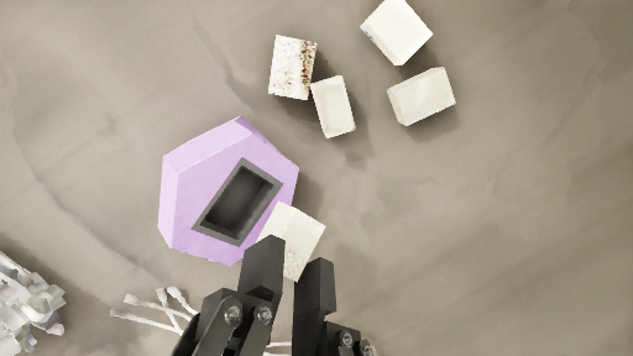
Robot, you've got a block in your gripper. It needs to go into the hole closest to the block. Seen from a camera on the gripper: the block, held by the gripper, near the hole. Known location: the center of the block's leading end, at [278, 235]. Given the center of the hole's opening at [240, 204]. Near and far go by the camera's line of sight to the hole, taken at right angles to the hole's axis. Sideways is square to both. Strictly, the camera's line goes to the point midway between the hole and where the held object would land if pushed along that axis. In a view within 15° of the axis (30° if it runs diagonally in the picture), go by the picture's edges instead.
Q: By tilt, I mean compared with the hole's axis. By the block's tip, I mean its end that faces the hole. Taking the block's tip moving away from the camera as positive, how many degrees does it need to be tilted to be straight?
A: -13.3°
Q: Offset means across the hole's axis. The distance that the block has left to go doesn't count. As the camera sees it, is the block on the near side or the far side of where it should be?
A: the far side
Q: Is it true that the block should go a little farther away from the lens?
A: No
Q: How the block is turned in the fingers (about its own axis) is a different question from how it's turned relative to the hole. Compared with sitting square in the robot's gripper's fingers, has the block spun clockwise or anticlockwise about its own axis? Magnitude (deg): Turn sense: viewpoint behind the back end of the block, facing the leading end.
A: clockwise, 1.2°
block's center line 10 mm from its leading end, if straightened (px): [292, 249]
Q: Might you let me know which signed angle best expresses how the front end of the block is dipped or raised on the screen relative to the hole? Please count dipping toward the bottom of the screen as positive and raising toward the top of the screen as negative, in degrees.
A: +7.9°
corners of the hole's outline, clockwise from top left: [241, 164], [277, 187], [239, 240], [199, 225]
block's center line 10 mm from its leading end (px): [291, 243]
